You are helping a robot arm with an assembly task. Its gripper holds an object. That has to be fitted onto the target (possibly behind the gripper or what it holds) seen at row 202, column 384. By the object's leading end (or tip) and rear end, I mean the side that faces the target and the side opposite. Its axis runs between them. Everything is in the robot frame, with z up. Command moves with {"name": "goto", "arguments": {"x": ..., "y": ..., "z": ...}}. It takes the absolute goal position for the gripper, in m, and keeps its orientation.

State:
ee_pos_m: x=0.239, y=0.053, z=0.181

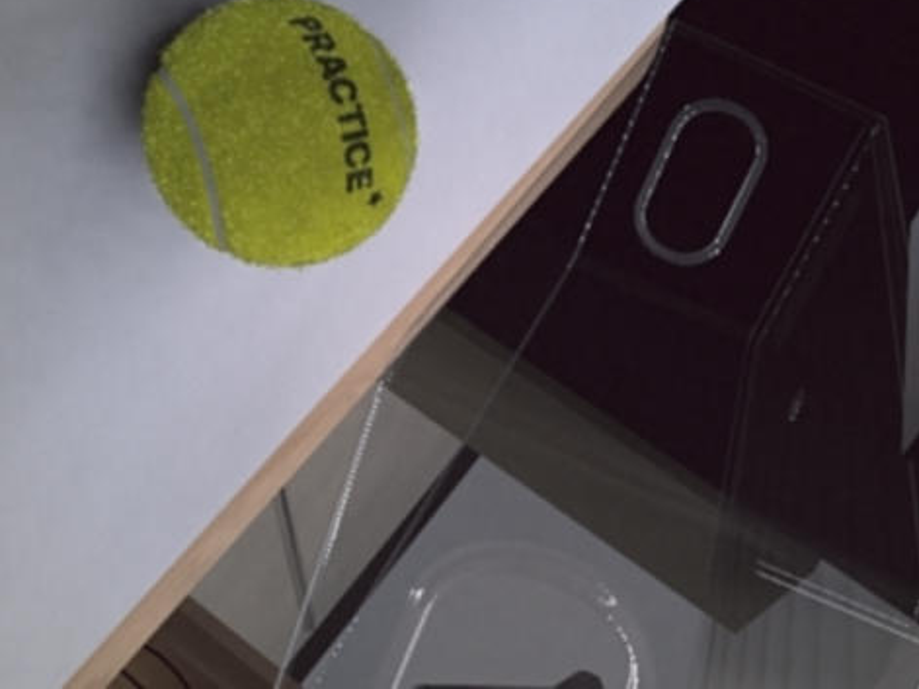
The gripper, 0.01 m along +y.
{"name": "goto", "arguments": {"x": 0.239, "y": 0.063, "z": 0.181}}
